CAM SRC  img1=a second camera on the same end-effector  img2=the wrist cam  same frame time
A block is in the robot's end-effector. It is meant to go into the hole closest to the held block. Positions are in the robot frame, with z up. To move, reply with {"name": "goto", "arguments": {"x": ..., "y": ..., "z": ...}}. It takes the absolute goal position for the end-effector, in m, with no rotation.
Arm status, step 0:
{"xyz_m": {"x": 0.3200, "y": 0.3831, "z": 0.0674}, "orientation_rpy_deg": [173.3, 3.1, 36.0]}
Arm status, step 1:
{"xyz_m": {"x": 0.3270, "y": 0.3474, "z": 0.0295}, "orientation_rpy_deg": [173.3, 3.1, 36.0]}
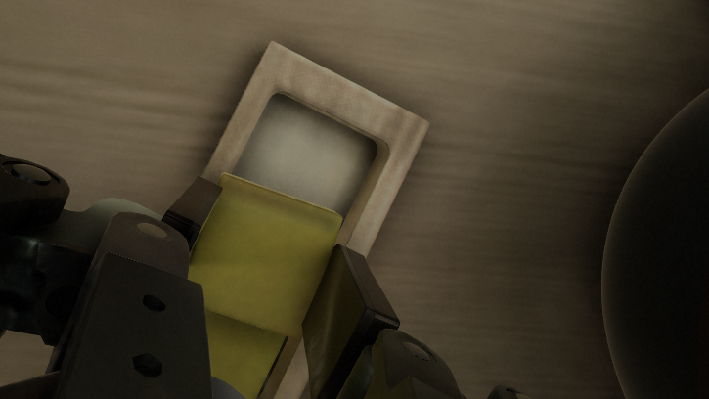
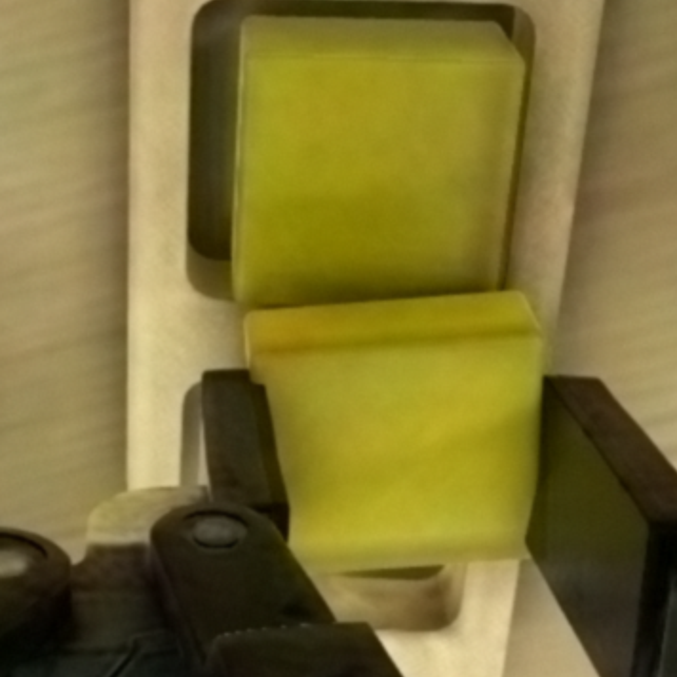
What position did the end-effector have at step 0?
{"x": 0.3200, "y": 0.3831, "z": 0.0674}
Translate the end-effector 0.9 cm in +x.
{"name": "goto", "arguments": {"x": 0.3360, "y": 0.3474, "z": 0.0295}}
